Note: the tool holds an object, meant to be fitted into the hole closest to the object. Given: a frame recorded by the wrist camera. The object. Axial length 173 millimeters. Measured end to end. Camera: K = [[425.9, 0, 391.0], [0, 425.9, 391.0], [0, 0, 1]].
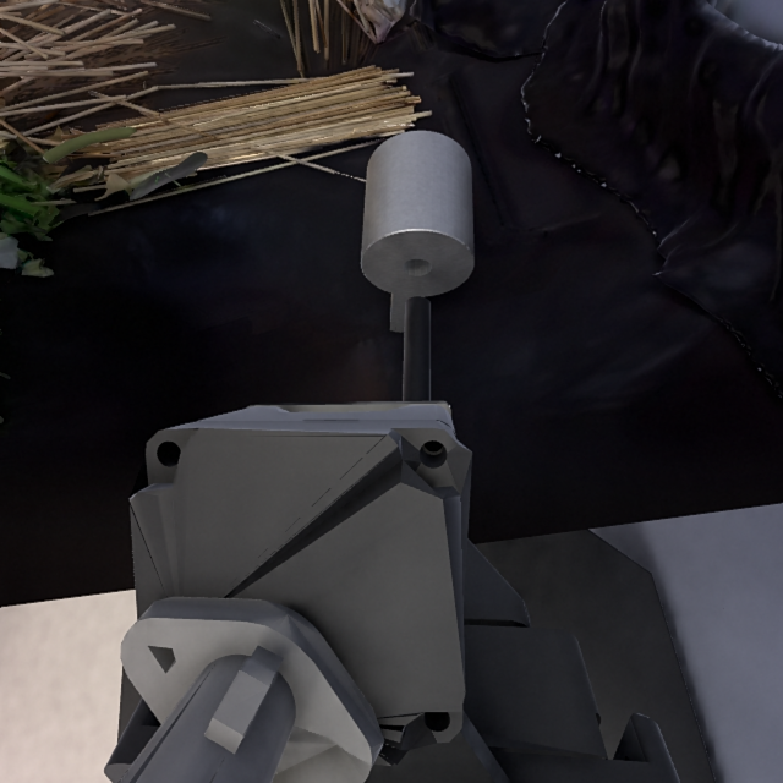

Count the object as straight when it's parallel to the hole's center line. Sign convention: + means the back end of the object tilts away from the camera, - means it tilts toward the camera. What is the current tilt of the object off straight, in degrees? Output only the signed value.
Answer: -4
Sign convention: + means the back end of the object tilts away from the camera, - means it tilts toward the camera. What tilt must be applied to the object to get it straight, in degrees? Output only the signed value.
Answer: +4
